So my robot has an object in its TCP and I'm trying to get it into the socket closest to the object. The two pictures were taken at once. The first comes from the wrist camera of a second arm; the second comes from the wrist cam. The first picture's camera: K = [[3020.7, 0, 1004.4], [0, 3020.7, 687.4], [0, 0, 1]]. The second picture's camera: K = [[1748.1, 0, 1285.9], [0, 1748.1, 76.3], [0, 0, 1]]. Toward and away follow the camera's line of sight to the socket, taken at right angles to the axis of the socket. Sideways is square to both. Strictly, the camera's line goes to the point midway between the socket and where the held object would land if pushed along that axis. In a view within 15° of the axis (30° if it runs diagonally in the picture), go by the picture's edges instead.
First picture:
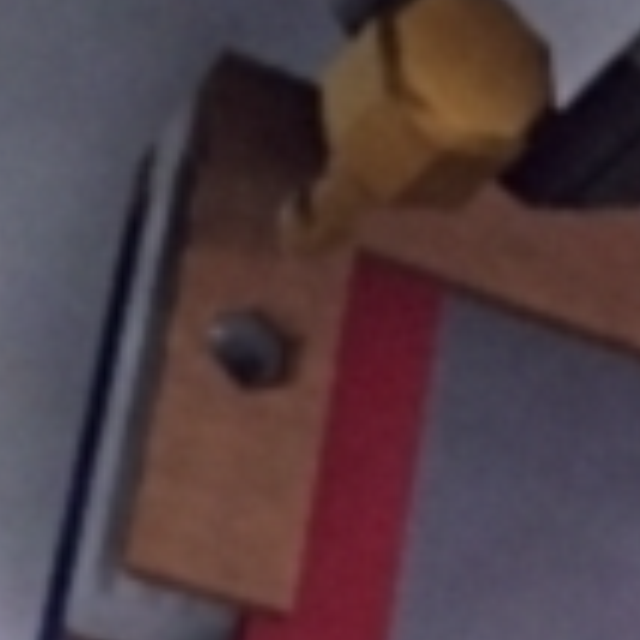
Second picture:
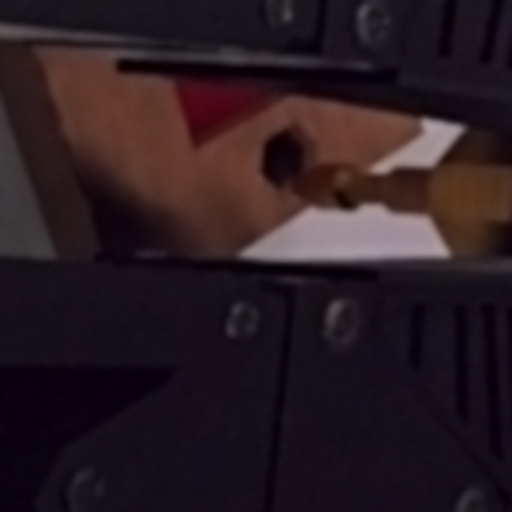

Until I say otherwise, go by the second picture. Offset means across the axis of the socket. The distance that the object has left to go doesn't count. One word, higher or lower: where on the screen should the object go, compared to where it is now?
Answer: higher
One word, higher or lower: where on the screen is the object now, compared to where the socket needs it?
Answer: lower
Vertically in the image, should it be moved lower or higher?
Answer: Higher
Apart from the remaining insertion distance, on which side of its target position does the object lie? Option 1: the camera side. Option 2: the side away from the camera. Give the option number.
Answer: 1
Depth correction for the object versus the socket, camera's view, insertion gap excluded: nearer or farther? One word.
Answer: farther
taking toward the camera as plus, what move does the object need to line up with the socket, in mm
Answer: -5.8 mm
